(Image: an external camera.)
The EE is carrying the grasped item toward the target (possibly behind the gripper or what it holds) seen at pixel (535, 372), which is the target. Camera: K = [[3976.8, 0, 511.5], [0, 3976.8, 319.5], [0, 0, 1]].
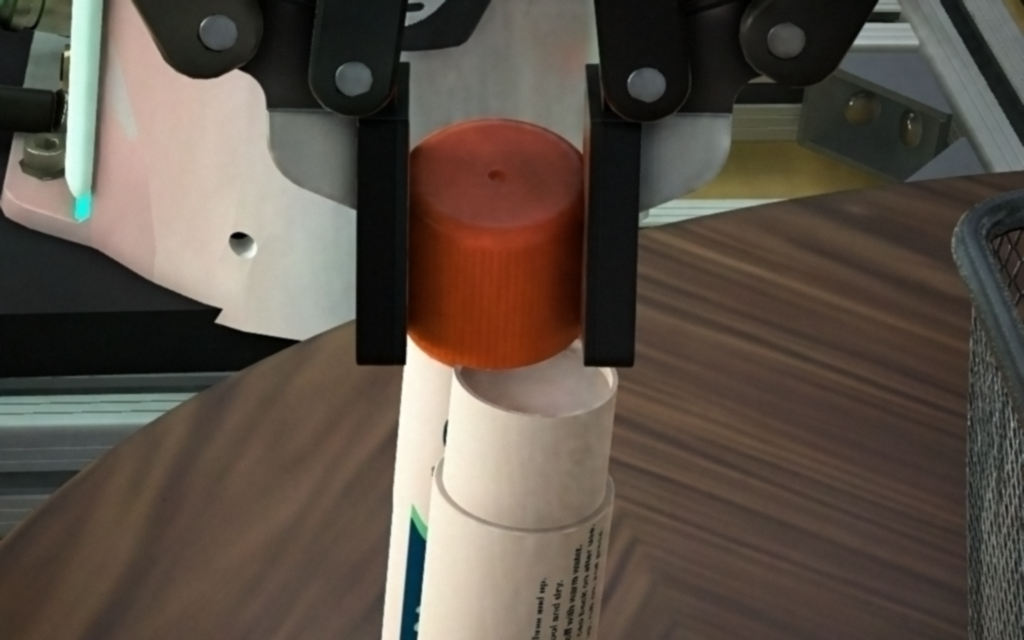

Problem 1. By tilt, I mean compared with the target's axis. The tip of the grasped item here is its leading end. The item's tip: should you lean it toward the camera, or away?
toward
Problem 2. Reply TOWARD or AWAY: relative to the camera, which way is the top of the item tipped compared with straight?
TOWARD
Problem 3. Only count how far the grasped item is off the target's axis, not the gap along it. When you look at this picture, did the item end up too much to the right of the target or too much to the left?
left
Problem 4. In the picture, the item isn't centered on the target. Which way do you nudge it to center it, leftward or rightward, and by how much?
Rightward, 7.2 mm
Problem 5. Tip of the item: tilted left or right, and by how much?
Right by 2.8°
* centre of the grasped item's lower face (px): x=492, y=305
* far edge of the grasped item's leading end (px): x=498, y=242
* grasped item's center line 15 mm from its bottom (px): x=495, y=226
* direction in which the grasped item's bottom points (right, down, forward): [-0.03, 0.74, 0.67]
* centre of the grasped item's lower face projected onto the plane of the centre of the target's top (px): x=486, y=365
